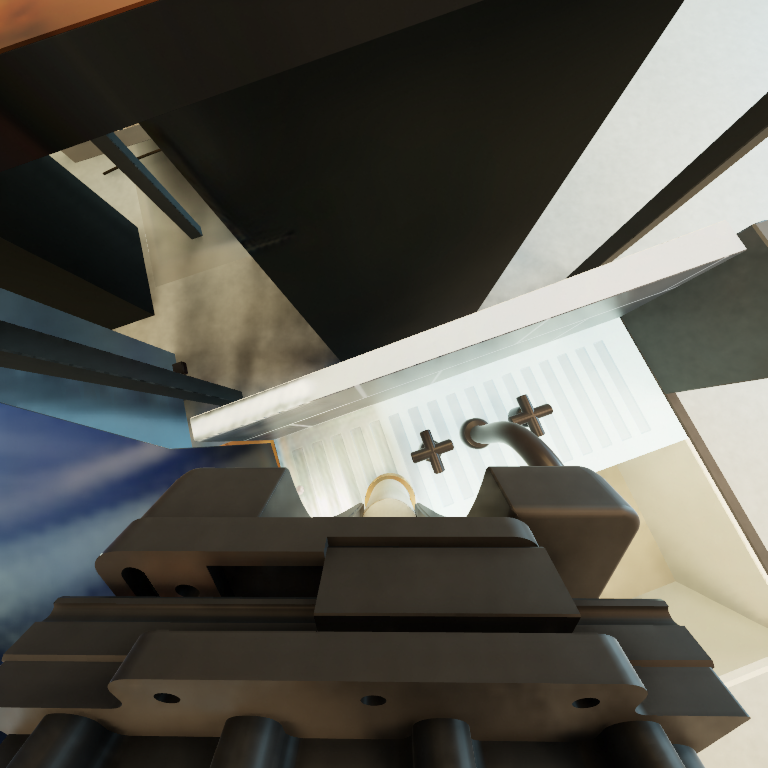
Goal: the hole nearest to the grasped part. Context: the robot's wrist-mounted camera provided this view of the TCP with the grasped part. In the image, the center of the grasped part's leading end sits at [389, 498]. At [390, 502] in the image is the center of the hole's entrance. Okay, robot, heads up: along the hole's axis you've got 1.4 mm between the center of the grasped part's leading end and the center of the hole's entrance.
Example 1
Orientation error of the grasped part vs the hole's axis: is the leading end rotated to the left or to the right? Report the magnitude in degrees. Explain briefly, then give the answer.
Leading end at [389, 498]
50 mm back along its center line: [389, 513]
If it were straight, that would be at [388, 517]
The difference has a component of 1.3 px to the right
At about 1.64 px/mm, that's 1.3 / 1.64 = 0.8 mm
Its tail end leans asin(0.8 / 50) = 1° that way, so its leading end points to the left
Answer: Left, 1 deg

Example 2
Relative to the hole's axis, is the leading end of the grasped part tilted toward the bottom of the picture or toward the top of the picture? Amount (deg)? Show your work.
Leading end at [389, 498]
50 mm back along its center line: [389, 513]
If it were straight, that would be at [388, 517]
The difference has a component of 4.0 px toward the top of the picture
At about 1.77 px/mm, that's 4.0 / 1.77 = 2.3 mm
Its tail end leans asin(2.3 / 50) = 3° that way, so its leading end points toward the bottom of the picture
Answer: Down, 3 deg

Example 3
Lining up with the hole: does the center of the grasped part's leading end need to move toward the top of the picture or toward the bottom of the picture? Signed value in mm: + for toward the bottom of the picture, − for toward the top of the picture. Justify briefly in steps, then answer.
Leading end at [389, 498], hole at [390, 502]
Gap along the axis ≈ 1.4 mm
Pushed straight in, it lands at [389, 498]
Its miss has a component of 3.9 px toward the top of the picture
Scale that way ≈ 1.34 px/mm
Offset = 3.9 / 1.34 = 2.9 mm
Answer: 2.9

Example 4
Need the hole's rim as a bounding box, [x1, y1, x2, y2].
[369, 480, 410, 523]

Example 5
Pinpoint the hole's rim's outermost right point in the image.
[410, 502]

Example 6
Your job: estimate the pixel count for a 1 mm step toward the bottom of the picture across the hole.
1.3

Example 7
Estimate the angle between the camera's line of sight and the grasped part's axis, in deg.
9 deg
